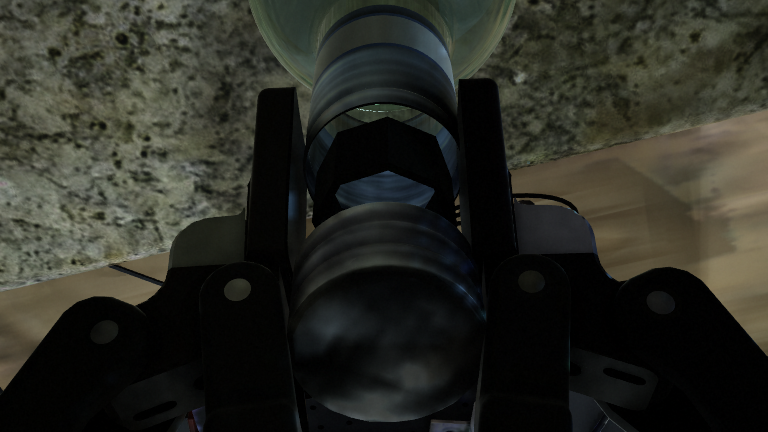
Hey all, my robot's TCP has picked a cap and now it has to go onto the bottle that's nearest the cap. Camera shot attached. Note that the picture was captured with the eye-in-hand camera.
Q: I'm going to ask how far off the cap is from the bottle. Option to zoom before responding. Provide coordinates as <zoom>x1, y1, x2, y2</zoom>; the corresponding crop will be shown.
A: <zoom>250, 50, 610, 410</zoom>
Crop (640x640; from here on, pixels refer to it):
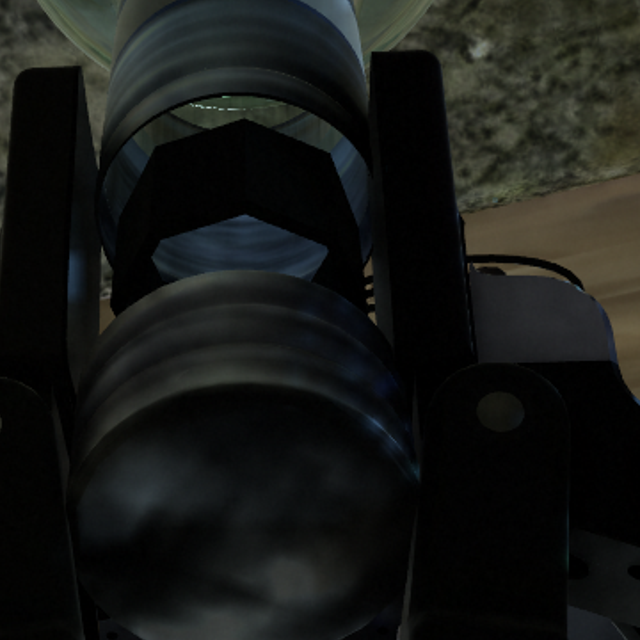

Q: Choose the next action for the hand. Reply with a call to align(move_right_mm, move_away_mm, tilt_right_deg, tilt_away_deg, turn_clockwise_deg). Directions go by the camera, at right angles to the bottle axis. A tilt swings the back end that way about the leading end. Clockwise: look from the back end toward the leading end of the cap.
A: align(-0.1, -3.1, -1, 2, 0)

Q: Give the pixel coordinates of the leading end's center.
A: [240, 402]

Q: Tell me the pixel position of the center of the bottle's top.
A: [239, 310]

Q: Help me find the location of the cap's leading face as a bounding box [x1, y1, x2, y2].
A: [77, 264, 403, 525]

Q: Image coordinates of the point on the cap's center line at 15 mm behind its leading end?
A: [244, 512]

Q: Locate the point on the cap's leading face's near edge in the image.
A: [239, 264]

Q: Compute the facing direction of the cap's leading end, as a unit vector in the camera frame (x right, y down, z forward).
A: [-0.02, -0.55, 0.83]

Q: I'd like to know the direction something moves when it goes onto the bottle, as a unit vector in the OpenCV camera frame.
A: [0.00, -0.59, 0.81]

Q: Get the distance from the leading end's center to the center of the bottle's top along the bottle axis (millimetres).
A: 9.8 mm

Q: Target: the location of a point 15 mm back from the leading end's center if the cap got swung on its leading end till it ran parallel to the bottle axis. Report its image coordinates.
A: [242, 518]

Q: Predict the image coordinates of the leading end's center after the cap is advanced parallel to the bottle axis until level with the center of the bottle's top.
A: [240, 336]

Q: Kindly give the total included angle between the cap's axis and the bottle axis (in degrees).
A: 3°
